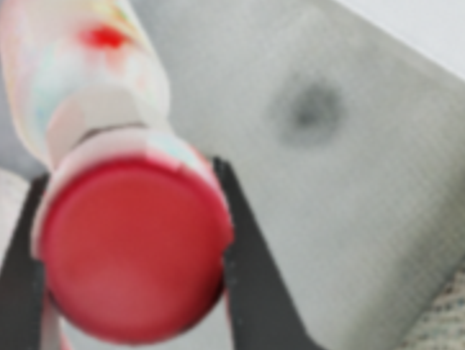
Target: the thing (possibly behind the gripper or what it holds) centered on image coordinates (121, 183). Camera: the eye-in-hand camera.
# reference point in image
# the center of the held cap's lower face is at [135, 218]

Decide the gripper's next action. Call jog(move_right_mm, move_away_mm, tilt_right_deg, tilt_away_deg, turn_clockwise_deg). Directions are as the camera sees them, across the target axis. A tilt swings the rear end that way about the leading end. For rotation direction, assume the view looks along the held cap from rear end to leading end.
jog(-0.2, -0.3, 7, 18, 0)
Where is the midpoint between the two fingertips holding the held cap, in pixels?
[132, 171]
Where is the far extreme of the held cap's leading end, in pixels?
[162, 305]
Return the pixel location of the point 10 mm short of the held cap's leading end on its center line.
[133, 244]
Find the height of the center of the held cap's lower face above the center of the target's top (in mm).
8.1 mm
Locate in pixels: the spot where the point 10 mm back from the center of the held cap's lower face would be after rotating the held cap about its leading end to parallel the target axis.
[151, 264]
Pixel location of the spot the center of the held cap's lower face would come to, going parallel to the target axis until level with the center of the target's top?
[123, 184]
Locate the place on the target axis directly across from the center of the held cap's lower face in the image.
[132, 216]
